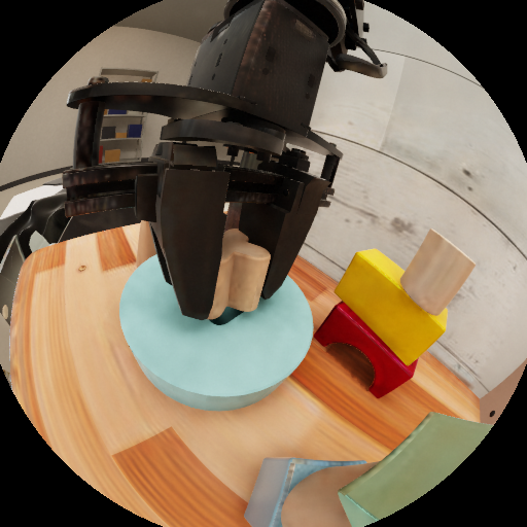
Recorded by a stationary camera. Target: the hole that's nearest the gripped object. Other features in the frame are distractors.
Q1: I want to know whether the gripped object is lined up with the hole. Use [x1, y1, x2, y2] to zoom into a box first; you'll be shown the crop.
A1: [120, 200, 280, 360]
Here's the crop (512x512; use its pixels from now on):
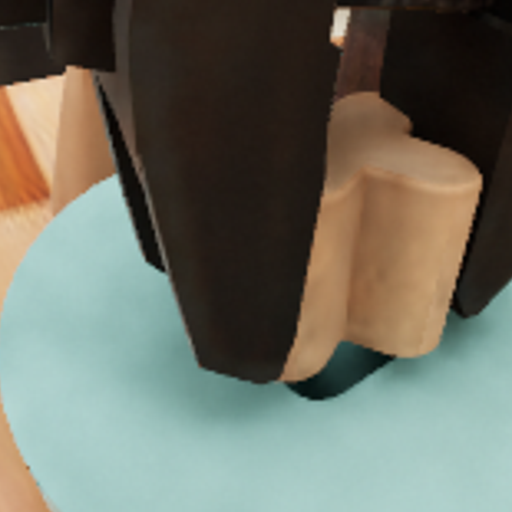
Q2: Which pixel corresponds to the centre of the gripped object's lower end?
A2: [322, 301]
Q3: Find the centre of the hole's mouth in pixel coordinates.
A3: [319, 305]
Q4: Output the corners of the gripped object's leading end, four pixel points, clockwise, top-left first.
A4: [209, 255], [371, 236], [451, 349], [256, 390]
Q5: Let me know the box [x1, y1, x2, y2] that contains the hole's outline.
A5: [189, 224, 448, 413]
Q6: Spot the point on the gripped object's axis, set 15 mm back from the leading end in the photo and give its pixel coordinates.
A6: [333, 207]
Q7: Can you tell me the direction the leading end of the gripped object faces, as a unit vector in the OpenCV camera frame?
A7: [-0.21, 0.85, 0.49]
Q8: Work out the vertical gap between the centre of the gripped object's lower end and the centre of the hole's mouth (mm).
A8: 3.6
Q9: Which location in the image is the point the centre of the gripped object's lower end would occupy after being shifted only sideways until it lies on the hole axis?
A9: [322, 287]
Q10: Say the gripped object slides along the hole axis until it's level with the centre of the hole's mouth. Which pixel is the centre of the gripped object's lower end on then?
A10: [319, 319]
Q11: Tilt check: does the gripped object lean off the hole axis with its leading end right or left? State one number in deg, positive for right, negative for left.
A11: 3
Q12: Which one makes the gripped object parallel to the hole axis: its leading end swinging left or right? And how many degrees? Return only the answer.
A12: 3° left
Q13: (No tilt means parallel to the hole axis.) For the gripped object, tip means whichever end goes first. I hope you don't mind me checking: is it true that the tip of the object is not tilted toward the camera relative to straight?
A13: No
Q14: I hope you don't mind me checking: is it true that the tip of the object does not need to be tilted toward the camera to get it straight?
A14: Yes
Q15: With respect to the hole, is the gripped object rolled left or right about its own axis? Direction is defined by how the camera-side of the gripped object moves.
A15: left
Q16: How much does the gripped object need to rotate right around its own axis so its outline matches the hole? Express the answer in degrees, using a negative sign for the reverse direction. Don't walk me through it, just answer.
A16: 23
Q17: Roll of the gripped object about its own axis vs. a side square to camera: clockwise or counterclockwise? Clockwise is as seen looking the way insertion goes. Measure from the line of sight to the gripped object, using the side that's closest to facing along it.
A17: counterclockwise
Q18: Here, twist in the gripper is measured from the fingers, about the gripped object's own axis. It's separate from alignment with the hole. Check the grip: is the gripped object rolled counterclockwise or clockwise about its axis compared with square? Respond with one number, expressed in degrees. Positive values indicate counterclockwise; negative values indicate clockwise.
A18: -10
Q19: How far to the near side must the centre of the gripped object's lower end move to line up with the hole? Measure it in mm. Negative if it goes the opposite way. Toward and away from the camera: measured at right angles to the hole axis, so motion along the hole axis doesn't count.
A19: -2.8
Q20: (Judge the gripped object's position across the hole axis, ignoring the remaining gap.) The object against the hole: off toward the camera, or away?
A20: toward the camera
